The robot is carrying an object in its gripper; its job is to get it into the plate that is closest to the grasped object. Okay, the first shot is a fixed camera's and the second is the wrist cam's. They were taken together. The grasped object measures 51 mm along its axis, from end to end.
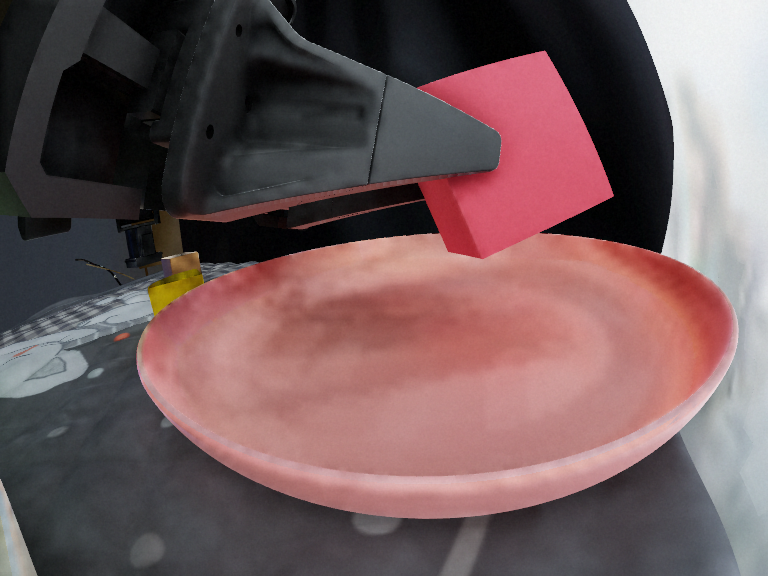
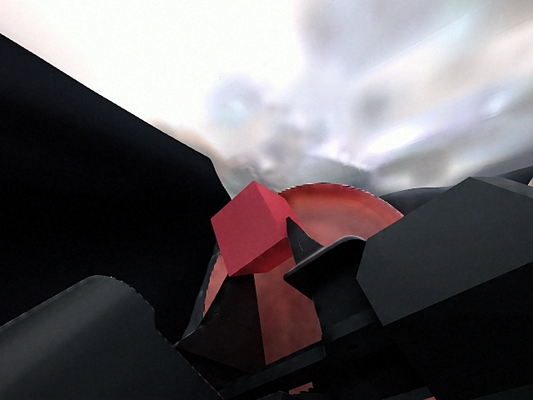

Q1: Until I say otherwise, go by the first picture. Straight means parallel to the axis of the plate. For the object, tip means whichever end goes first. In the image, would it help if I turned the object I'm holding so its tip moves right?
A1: No
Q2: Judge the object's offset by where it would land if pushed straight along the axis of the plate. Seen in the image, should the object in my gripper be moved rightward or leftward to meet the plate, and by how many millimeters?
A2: Leftward, 32.7 mm
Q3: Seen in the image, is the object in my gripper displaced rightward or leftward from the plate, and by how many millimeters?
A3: Rightward, 32.7 mm
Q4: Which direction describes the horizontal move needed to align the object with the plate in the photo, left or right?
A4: Left
